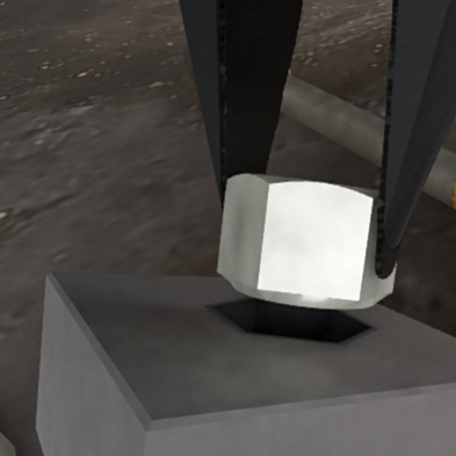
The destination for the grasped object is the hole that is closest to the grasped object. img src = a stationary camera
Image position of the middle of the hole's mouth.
(293, 317)
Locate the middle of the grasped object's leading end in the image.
(305, 293)
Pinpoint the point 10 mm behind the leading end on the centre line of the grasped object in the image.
(314, 216)
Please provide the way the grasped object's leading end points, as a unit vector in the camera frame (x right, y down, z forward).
[-0.13, 0.98, 0.12]
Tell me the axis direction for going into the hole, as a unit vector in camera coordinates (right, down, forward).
[-0.16, 0.97, 0.17]
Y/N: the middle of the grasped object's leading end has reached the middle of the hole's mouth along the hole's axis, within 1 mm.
No
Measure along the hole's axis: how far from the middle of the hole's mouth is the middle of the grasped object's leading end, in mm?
5.5 mm
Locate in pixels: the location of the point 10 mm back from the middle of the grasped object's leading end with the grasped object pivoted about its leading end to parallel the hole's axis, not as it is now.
(316, 216)
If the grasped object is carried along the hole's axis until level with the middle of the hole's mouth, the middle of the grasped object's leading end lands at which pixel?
(298, 334)
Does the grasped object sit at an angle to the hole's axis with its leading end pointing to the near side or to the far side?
Near side
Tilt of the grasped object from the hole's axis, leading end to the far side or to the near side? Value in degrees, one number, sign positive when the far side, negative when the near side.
-3
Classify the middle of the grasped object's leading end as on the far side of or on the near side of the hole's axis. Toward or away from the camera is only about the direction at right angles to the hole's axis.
Near side
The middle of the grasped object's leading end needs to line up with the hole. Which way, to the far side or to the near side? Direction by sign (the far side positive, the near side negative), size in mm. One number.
+8.3
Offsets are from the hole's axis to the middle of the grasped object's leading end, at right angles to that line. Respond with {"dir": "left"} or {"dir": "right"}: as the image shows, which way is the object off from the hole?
{"dir": "right"}
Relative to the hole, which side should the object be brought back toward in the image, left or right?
Left
